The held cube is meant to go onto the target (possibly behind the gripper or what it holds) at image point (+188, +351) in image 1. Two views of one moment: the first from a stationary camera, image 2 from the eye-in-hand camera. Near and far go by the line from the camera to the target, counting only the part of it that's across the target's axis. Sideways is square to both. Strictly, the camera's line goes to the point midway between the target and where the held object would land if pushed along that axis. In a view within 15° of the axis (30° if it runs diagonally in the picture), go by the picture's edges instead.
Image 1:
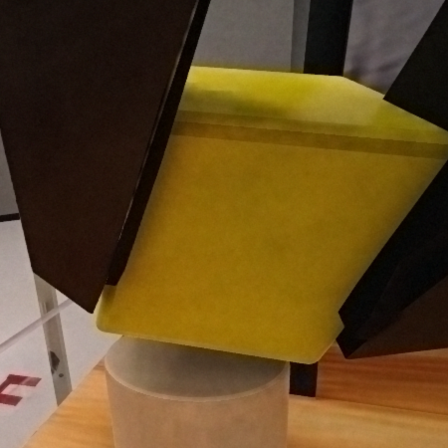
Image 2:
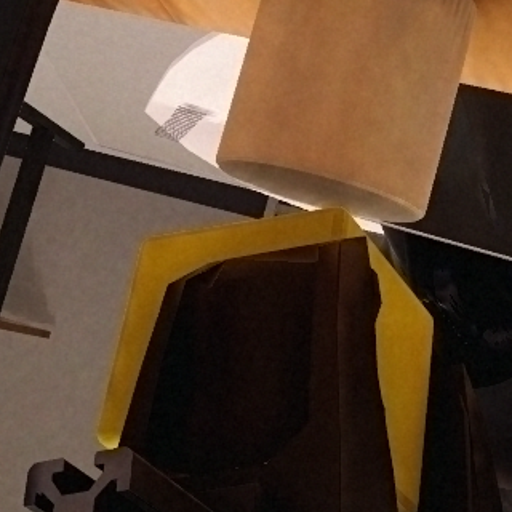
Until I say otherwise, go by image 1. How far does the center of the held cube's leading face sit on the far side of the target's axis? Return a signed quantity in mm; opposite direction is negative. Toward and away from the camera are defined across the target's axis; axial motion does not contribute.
1
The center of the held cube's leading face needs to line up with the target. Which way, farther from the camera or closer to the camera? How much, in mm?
Closer, 1 mm
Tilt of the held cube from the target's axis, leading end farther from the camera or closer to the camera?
Farther
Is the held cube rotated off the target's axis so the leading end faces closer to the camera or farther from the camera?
Farther
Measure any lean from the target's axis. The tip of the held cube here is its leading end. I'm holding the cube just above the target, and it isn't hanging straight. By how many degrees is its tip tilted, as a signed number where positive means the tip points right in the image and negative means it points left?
-19.6°
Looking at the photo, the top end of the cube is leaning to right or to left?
right
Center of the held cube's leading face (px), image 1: [186, 287]
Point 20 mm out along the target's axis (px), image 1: [182, 237]
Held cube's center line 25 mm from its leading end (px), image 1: [253, 124]
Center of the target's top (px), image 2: [316, 193]
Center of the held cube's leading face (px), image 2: [289, 275]
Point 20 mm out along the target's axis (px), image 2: [277, 338]
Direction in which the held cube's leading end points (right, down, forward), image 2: [0.18, -0.82, 0.54]
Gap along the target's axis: 12 mm
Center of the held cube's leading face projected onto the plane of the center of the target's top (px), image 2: [312, 192]
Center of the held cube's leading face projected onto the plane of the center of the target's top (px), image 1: [189, 350]
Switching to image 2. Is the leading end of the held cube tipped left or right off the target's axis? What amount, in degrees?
Left, 6.1°
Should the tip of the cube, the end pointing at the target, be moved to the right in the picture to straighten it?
Yes
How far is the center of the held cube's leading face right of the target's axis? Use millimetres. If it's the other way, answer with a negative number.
-1
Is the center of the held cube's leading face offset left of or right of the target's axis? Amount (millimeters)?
Left, 1 mm
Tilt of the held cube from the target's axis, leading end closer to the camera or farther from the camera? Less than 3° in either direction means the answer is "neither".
Farther
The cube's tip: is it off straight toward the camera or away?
Away, by 24.8°.
